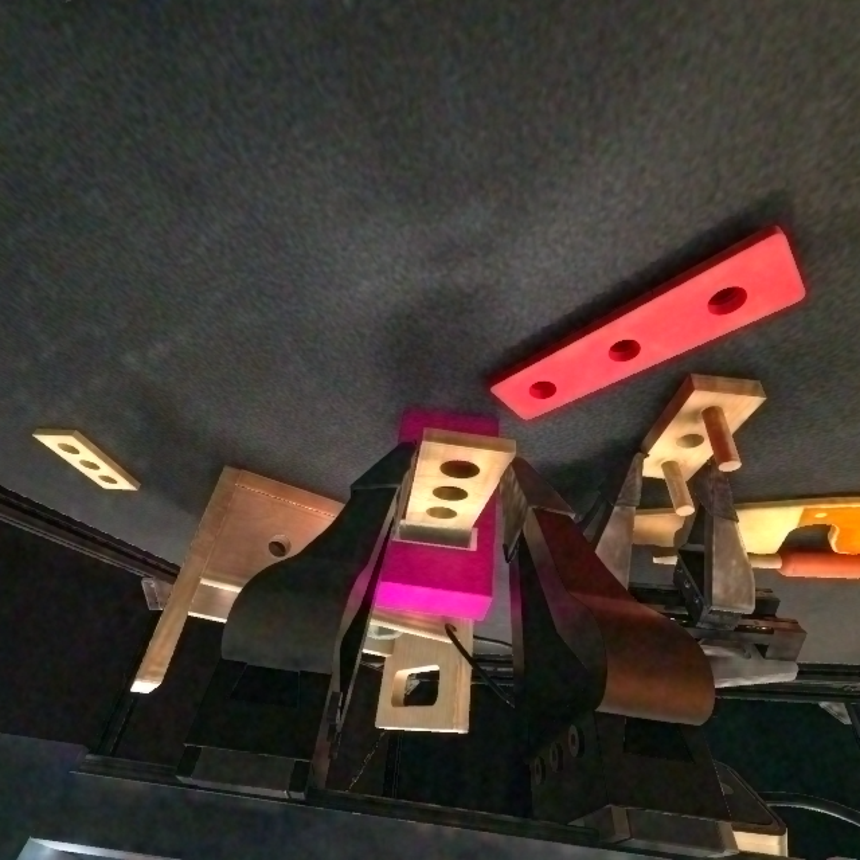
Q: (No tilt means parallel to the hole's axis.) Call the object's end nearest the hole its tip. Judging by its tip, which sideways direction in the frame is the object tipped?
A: Left
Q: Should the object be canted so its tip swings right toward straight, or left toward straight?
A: Right
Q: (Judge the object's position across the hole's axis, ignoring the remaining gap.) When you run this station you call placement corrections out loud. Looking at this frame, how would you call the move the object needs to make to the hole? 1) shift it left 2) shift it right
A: 1
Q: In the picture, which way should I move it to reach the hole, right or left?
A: left
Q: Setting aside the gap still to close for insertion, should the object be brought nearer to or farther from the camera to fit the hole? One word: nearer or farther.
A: nearer
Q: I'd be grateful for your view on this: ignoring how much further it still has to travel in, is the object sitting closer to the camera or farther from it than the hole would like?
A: farther
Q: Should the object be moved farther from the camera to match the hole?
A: No
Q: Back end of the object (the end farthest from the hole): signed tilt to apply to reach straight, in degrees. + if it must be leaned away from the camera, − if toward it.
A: 5°
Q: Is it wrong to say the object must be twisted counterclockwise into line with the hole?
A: Yes
